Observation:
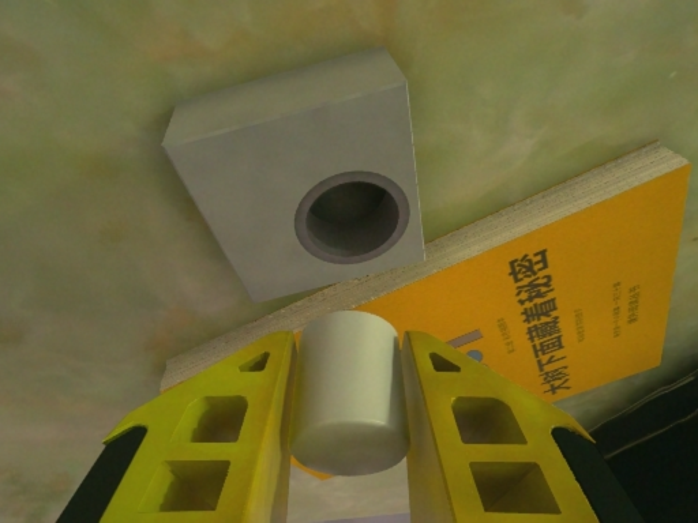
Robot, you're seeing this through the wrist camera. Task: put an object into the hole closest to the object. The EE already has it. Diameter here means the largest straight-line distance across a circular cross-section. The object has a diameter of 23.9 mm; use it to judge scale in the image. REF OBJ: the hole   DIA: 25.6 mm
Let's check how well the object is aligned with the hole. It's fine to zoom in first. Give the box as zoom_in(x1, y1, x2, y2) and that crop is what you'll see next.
zoom_in(130, 140, 510, 520)
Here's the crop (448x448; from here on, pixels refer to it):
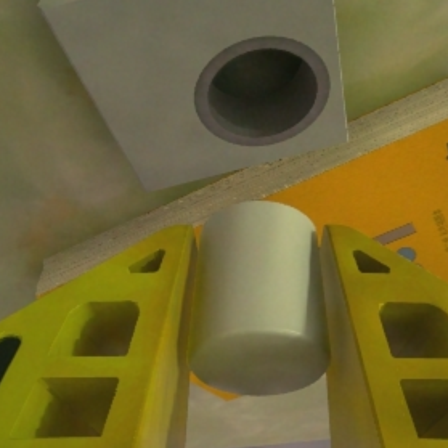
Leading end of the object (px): (258, 240)
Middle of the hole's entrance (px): (263, 96)
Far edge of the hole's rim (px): (270, 136)
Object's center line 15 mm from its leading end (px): (258, 307)
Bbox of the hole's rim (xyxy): [207, 48, 317, 137]
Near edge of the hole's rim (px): (254, 49)
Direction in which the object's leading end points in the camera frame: [0.00, -0.66, 0.75]
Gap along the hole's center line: 29.6 mm
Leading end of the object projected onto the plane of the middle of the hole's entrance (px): (240, 141)
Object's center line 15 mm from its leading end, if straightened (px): (270, 308)
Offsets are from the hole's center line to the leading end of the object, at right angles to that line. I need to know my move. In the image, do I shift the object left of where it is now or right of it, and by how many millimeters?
Right of it, 7.5 mm
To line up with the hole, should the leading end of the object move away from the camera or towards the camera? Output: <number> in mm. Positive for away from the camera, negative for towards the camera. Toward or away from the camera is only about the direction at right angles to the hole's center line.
-12.7
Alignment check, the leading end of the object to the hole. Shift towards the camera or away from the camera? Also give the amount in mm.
12.7 mm towards
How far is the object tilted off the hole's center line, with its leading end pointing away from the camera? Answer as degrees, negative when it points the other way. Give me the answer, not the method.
+3.6
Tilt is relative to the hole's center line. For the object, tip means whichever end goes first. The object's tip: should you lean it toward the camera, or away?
toward
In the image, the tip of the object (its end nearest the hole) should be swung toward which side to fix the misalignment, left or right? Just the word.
left
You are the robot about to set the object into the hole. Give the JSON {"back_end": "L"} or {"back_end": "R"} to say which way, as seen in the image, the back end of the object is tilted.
{"back_end": "L"}
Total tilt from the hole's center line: 8.7°
